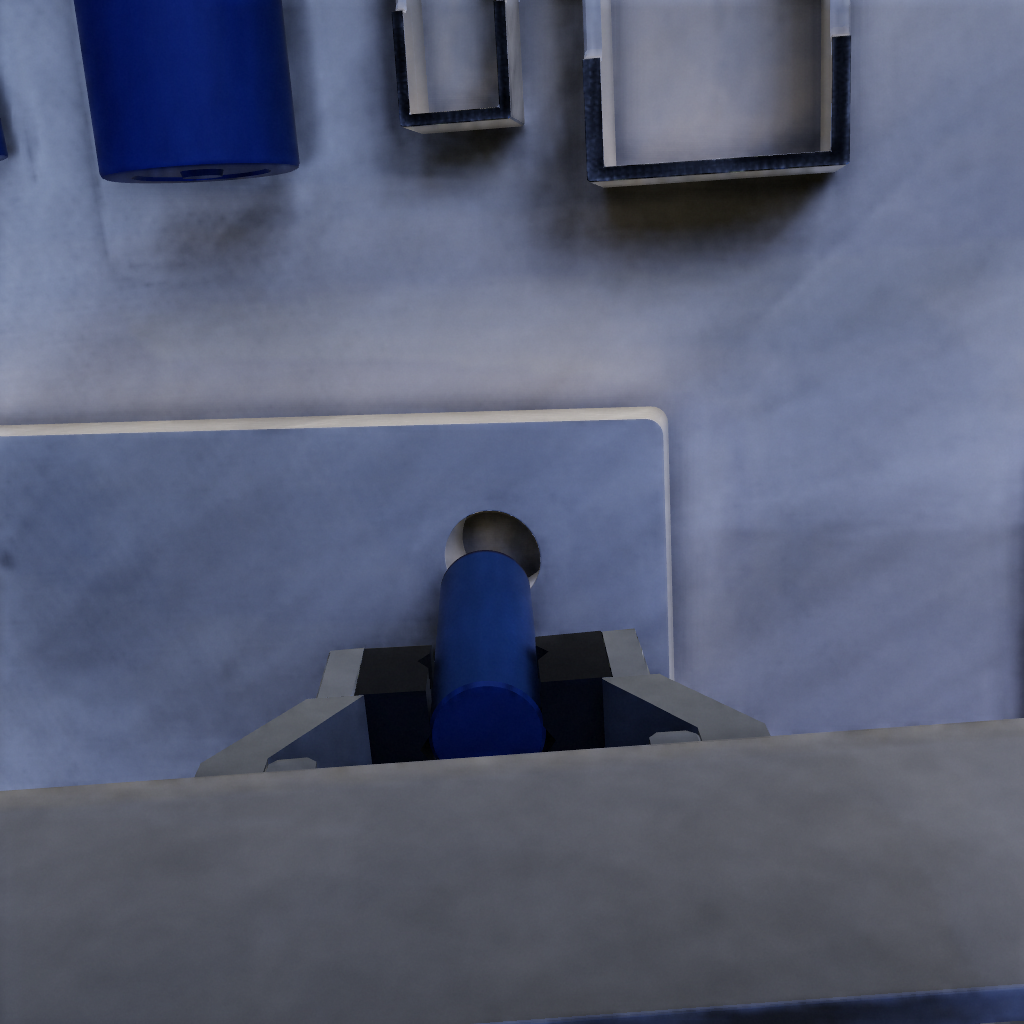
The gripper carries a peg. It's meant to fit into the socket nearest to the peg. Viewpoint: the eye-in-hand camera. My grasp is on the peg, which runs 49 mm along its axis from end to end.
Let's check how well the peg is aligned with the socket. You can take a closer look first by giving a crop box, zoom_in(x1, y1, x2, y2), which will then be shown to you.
zoom_in(320, 430, 640, 750)
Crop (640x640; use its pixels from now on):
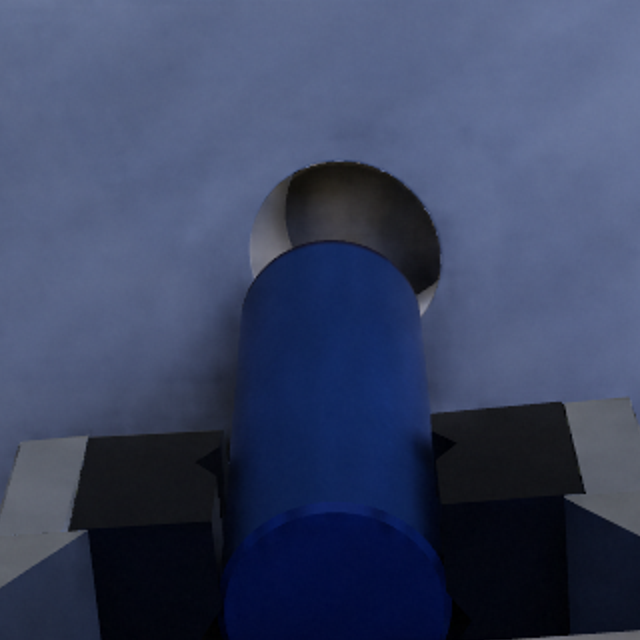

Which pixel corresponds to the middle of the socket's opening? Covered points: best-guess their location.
(344, 256)

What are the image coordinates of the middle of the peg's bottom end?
(330, 321)

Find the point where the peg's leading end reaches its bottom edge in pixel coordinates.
(331, 403)

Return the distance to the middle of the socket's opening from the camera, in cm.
20.0 cm

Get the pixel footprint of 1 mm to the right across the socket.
11.0

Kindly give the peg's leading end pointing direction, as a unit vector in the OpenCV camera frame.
[-0.03, -0.32, 0.95]

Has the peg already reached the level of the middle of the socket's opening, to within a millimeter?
no

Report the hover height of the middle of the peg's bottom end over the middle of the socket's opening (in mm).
6 mm

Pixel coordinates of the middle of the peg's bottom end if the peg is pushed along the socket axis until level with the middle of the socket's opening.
(343, 303)

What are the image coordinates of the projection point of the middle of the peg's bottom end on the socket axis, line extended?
(331, 273)

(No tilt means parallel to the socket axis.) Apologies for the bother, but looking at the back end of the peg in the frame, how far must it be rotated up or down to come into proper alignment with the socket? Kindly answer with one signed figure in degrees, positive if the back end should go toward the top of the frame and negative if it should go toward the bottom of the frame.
+5°

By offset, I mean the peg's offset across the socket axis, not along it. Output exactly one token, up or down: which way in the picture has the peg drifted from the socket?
down

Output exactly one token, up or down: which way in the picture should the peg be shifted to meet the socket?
up

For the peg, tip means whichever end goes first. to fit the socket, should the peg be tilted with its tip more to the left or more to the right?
right

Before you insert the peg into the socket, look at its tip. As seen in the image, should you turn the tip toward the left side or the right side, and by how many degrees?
The right side, 12 degrees

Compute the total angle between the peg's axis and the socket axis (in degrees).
13°
